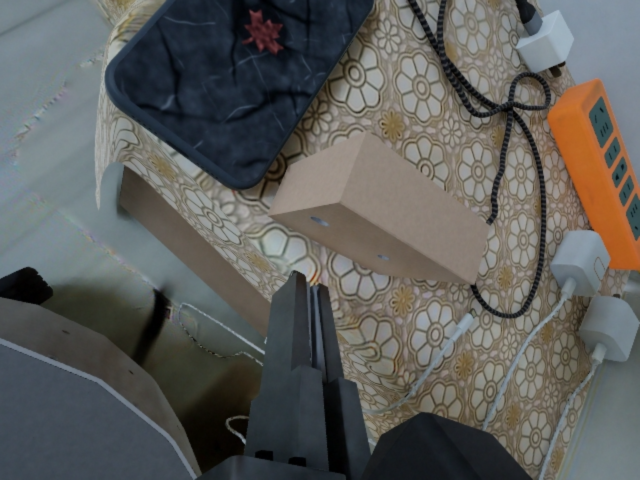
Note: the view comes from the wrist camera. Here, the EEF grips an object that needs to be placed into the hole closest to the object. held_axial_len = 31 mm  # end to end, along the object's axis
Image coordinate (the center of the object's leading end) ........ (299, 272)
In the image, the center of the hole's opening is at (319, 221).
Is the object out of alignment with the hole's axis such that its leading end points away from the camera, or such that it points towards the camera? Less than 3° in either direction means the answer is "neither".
neither
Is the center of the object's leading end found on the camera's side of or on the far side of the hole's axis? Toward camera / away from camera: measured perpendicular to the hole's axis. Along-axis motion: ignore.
camera's side
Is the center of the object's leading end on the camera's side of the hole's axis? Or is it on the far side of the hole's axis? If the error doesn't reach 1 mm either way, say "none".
camera's side
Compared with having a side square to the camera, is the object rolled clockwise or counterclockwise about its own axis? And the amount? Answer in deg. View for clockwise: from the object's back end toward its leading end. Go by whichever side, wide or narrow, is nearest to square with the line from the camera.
clockwise, 27°
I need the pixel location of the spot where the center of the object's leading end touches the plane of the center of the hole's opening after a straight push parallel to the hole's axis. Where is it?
(320, 219)
